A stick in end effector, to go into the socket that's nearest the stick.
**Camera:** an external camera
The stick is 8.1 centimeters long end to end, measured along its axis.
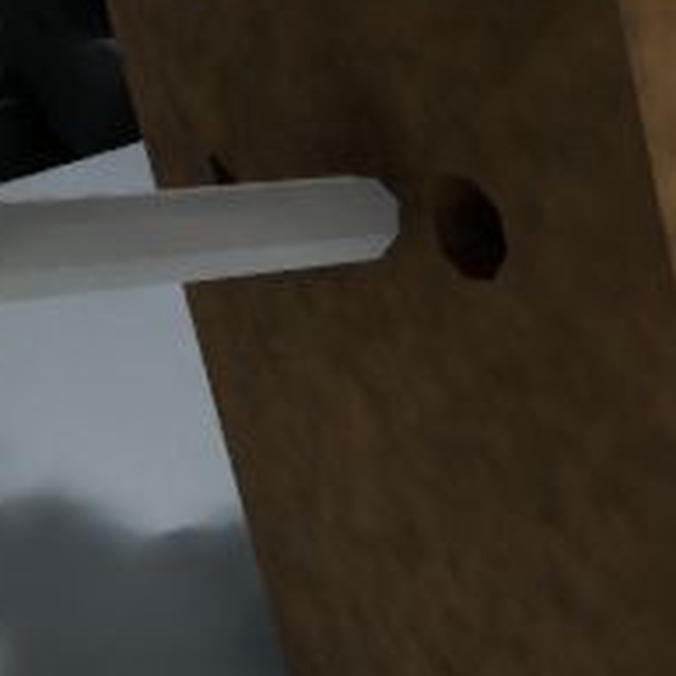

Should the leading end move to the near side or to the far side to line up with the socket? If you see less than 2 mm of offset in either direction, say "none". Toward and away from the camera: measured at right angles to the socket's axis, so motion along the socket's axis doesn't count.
near side

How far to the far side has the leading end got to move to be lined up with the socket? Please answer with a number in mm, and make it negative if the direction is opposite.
-9.6

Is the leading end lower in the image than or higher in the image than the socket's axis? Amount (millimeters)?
higher, 3.6 mm

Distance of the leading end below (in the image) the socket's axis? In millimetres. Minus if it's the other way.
-3.6

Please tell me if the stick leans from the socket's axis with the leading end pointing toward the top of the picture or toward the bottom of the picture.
down

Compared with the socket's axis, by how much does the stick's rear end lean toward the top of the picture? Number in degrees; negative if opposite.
+11

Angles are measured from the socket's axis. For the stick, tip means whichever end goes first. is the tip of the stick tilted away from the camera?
yes
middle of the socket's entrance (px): (467,229)
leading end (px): (363,219)
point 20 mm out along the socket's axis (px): (219,340)
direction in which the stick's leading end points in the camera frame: [0.63, 0.04, 0.77]
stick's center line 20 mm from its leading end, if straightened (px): (124,319)
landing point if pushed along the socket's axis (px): (383,210)
